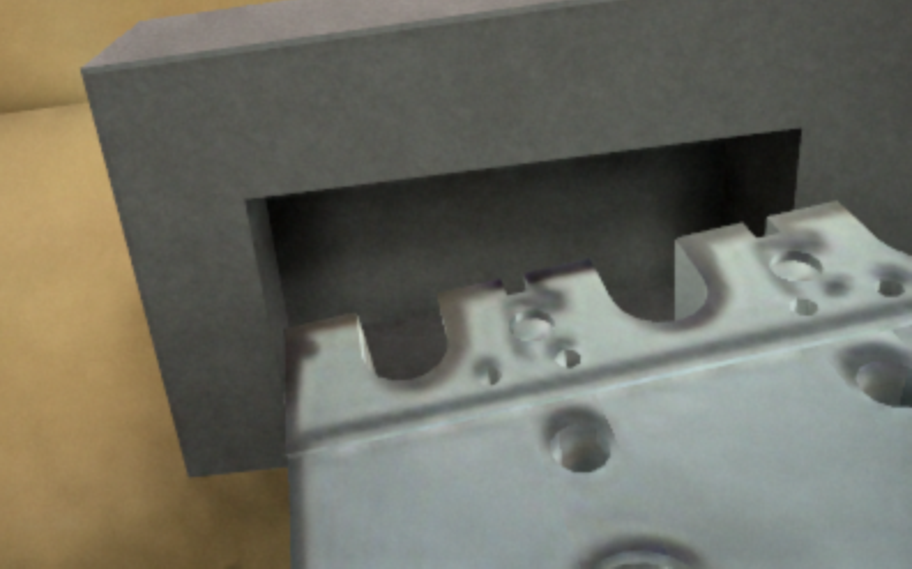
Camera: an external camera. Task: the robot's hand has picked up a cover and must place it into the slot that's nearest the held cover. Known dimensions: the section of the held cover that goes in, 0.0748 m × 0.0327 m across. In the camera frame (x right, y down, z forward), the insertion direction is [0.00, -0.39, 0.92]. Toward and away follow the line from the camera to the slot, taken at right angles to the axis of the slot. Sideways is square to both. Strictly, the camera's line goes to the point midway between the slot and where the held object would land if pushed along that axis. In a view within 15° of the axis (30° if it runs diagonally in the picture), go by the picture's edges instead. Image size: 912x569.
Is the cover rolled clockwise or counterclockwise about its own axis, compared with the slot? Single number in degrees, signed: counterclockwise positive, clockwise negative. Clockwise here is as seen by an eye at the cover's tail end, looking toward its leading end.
7

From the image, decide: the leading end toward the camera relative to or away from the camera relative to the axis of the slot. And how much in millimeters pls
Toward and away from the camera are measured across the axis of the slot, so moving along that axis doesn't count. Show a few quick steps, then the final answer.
Leading end at [635, 355], slot at [522, 276]
Gap along the axis ≈ 27.5 mm
Pushed straight in, it lands at [567, 249]
Its miss has a component of 3.9 px toward the camera
Scale that way ≈ 5.86 px/mm
Offset = 3.9 / 5.86 = 0.7 mm
So: 0.7 mm toward

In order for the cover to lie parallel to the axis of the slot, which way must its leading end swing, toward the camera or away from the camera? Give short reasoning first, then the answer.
Leading end at [635, 355]
20 mm back along its center line: [718, 510]
If it were straight, that would be at [716, 481]
The difference has a component of 32.2 px away from the camera
At about 8.1 px/mm, that's 32.2 / 8.1 = 4.0 mm
Its tail end leans asin(4.0 / 20) = 12° that way, so its leading end points toward the camera
So: Away

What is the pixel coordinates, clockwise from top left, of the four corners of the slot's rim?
[244, 199], [802, 127], [779, 347], [284, 403]

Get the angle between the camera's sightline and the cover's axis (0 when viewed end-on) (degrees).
51

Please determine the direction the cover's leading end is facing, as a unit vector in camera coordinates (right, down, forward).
[-0.05, -0.56, 0.83]

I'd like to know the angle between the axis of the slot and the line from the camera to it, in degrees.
31

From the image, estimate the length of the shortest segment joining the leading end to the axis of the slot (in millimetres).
7.7
